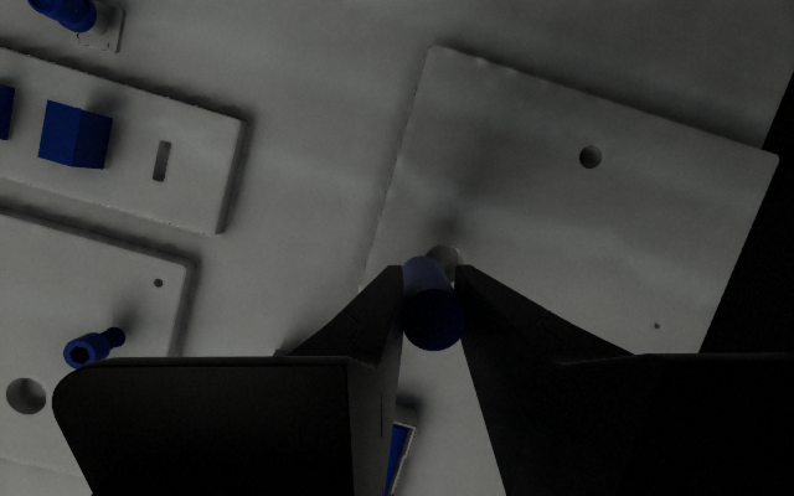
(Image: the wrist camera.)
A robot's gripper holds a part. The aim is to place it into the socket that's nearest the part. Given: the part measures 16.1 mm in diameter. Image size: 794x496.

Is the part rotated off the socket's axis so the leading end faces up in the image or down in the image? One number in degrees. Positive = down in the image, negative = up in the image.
0
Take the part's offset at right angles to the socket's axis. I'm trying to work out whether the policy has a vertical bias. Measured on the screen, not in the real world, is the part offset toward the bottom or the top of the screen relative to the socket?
Bottom
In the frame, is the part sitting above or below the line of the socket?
Below
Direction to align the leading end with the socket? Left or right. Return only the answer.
right
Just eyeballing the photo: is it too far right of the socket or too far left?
It's too far left.
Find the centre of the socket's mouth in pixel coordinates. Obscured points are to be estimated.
(443, 264)
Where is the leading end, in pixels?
(421, 276)
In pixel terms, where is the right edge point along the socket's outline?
(464, 264)
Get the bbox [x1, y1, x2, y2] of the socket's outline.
[423, 244, 464, 283]
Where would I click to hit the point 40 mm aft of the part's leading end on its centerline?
(430, 309)
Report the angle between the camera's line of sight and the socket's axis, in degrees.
13 deg
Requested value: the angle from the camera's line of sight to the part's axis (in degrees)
13 deg
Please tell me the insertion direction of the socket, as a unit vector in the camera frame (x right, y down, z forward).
[-0.02, -0.14, 0.99]
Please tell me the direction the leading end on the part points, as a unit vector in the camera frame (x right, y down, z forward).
[0.00, -0.15, 0.99]
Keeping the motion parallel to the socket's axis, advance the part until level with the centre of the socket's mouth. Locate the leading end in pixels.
(417, 268)
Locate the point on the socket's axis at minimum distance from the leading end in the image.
(450, 272)
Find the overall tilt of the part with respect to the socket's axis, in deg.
1 deg
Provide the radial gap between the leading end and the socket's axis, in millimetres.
10.9 mm
